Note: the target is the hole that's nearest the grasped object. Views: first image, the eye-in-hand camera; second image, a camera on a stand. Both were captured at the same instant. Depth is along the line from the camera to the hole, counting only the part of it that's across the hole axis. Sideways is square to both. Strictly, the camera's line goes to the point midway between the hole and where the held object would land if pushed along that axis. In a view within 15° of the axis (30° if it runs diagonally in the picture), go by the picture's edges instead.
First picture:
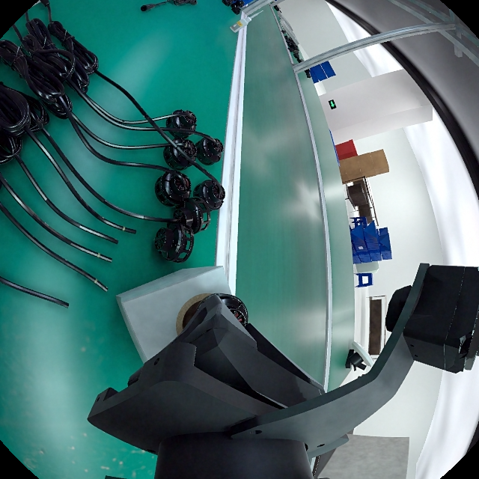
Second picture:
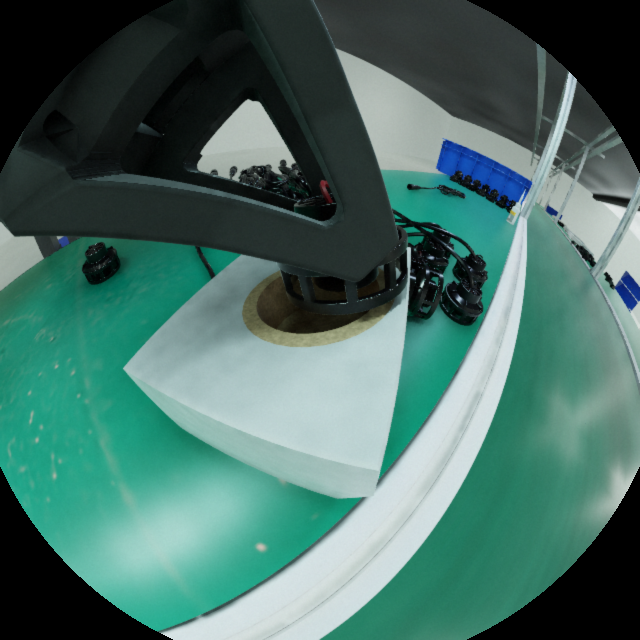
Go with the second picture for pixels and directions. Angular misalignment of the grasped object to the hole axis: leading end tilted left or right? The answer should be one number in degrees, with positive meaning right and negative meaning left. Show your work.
Leading end at (346, 279)
20 mm back along its center line: (336, 217)
If it were straight, that would be at (338, 217)
The difference has a component of 2.5 px left
At about 3.58 px/mm, that's 2.5 / 3.58 = 0.7 mm
Its rear end leans asin(0.7 / 20) = 2° that way, so its leading end points right
So: 2
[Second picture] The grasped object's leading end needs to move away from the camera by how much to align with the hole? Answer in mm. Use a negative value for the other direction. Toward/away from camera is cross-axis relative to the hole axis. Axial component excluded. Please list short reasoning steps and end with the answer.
The second picture: leading end at (346, 279), hole at (316, 291)
The first picture: leading end at (217, 316), hole at (207, 324)
Let g be the gap along the axis, d the offset away from the second picture's camera, and s the offset to the right in the second picture
s ≈ 10.0 mm
In the second picture it looks 2.0 mm out along the axis: 0.85 g + 0.52 d - 0.04 s = 2.0
In the first picture it looks 4.3 mm out along the axis: 0.45 g - 0.86 d + 0.24 s = 4.3
Solving: g = 3.2 mm, d = -0.6 mm
So: 0.6
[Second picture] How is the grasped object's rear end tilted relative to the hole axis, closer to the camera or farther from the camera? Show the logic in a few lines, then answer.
Leading end at (346, 279)
20 mm back along its center line: (336, 217)
If it were straight, that would be at (338, 217)
The difference has a component of 0.9 px farther from the camera
At about 0.94 px/mm, that's 0.9 / 0.94 = 1.0 mm
Its rear end leans asin(1.0 / 20) = 3° that way, so its leading end points closer to the camera
So: farther
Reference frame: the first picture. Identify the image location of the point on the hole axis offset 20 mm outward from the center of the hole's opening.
(218, 330)
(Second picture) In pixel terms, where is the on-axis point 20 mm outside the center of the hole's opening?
(305, 233)
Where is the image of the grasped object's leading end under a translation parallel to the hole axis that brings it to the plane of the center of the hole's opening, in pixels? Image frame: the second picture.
(347, 287)
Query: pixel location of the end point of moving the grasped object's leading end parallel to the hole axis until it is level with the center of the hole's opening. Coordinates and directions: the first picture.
(216, 316)
